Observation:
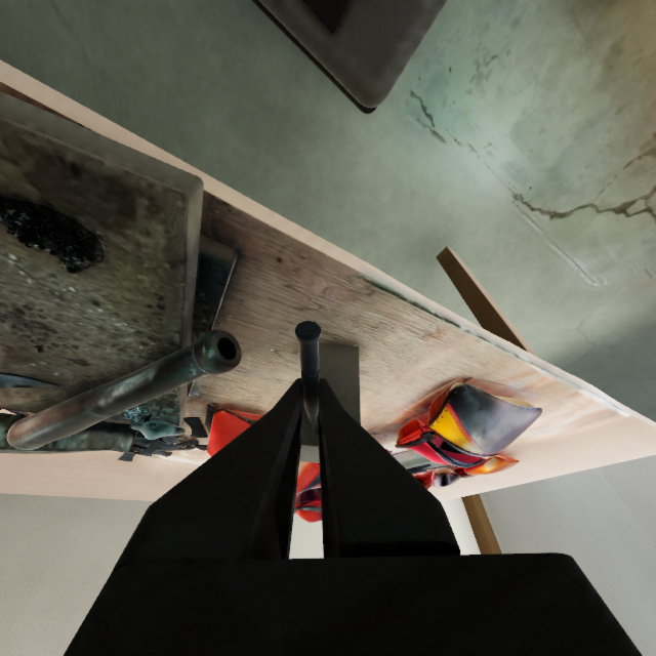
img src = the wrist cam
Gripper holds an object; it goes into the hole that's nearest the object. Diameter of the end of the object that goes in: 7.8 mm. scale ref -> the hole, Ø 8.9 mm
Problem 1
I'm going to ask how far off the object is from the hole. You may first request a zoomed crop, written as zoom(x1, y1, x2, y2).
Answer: zoom(250, 360, 360, 470)
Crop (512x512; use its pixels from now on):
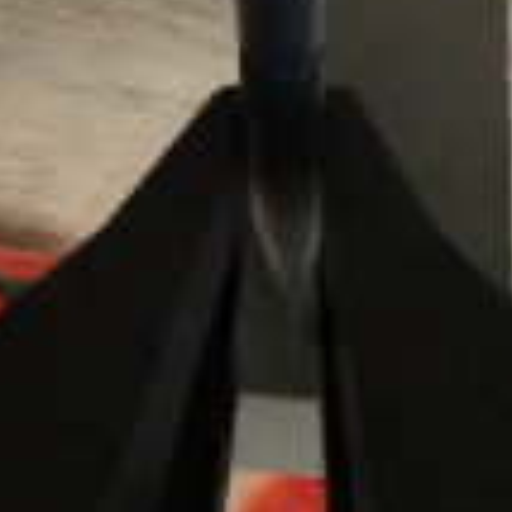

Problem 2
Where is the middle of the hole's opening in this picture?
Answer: [325, 313]

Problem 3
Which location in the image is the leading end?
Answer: [293, 284]

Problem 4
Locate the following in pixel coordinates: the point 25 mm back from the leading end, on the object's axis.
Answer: [288, 190]

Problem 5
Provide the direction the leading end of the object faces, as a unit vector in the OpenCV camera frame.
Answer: [-0.02, 0.69, 0.72]

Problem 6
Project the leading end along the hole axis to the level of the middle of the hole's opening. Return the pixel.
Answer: [292, 315]

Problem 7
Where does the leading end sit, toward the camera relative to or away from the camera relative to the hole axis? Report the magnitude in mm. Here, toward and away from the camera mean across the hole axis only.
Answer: 0.4 mm toward

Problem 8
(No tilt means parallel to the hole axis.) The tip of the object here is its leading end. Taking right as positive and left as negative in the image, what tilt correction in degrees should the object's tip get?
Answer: -1.7°

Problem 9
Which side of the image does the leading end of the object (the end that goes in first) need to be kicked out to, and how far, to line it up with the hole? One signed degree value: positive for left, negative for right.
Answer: 1.7°

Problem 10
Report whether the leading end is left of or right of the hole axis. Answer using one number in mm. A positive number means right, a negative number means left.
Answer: -4.3

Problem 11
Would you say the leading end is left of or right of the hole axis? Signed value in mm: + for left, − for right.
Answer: +4.3

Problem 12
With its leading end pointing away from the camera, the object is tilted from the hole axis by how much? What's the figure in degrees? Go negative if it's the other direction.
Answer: +0.7
